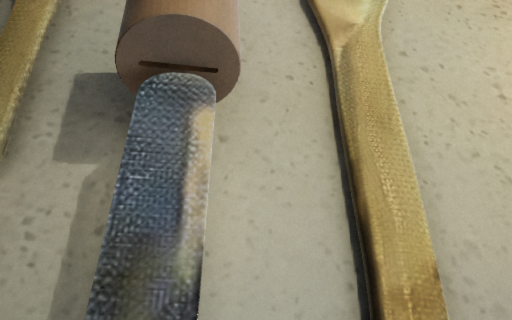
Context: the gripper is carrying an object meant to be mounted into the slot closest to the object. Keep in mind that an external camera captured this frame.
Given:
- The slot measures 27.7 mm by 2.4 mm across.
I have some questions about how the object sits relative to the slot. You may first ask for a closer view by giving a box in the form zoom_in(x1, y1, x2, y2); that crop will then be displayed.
zoom_in(10, 20, 310, 320)
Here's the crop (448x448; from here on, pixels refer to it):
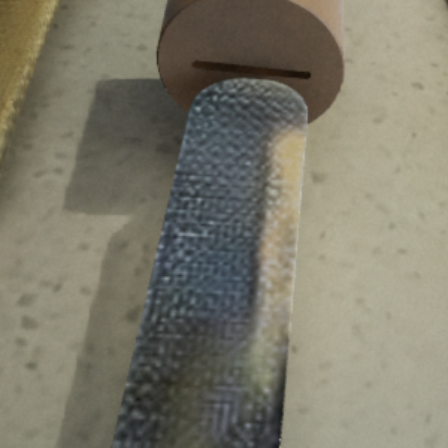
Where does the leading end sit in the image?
(252, 79)
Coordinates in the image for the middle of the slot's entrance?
(251, 70)
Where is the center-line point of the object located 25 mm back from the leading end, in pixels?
(242, 160)
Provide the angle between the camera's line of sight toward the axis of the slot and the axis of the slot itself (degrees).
39
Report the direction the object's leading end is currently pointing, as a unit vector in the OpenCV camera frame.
[-0.01, -0.78, 0.62]
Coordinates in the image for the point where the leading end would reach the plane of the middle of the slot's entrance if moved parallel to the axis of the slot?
(253, 70)
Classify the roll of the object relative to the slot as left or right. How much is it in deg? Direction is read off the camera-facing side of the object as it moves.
6° left
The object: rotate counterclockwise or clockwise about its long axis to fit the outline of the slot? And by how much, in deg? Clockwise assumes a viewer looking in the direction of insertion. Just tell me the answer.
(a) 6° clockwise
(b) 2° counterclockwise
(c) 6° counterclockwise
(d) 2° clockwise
a
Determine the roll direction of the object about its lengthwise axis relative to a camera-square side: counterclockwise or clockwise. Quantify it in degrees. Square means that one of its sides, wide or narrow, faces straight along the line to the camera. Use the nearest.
8° counterclockwise
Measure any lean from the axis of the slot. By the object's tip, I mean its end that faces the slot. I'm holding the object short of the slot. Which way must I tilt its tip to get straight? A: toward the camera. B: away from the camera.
B
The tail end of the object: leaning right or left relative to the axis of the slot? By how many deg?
1° left
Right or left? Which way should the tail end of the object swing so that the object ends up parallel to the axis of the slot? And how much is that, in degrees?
1° right
